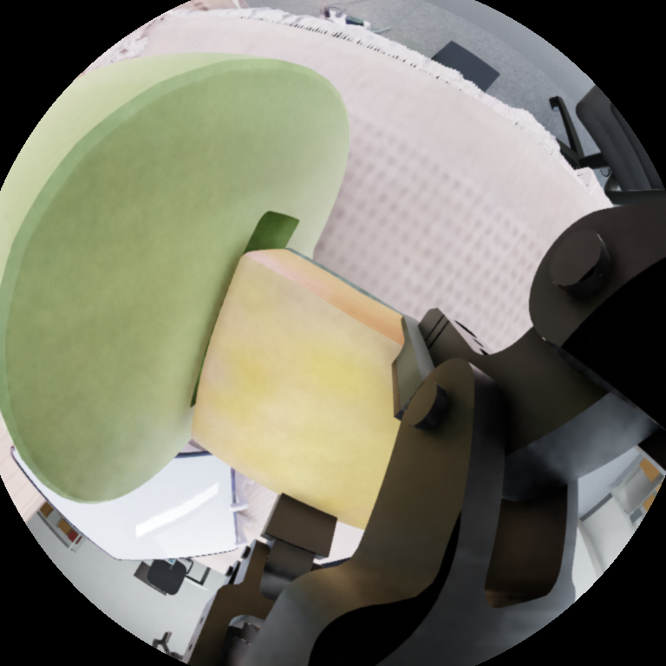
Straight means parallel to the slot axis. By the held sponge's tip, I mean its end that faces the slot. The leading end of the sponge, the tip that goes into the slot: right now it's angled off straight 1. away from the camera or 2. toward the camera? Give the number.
1
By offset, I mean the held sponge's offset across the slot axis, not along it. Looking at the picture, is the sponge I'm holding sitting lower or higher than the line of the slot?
lower
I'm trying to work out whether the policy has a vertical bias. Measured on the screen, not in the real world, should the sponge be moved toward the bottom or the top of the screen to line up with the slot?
Top
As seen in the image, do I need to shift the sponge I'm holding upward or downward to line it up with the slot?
upward
